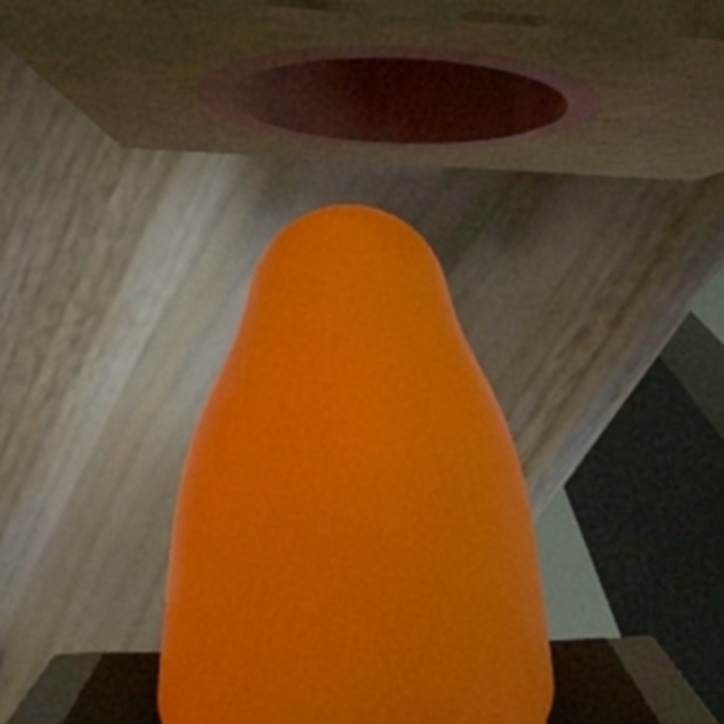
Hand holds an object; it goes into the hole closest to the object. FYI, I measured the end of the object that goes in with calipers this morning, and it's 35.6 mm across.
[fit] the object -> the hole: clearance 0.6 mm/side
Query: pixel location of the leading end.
(346, 206)

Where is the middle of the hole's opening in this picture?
(396, 109)

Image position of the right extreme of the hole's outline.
(562, 116)

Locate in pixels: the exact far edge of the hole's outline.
(391, 143)

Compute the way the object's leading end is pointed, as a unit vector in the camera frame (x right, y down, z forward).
[-0.03, -0.99, 0.16]

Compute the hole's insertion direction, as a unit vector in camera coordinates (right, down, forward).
[0.04, -0.99, 0.09]

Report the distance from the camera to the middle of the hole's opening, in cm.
8.7 cm

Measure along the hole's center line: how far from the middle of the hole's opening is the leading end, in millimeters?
11 mm

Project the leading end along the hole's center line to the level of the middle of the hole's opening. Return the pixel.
(350, 104)

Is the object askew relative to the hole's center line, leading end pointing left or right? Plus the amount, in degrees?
4° left

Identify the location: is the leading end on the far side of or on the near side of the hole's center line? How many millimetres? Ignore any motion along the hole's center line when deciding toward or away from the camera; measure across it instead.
2 mm to the near side

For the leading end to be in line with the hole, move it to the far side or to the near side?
far side

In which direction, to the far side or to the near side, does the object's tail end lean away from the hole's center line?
near side

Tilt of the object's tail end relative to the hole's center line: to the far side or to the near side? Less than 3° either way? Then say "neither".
near side
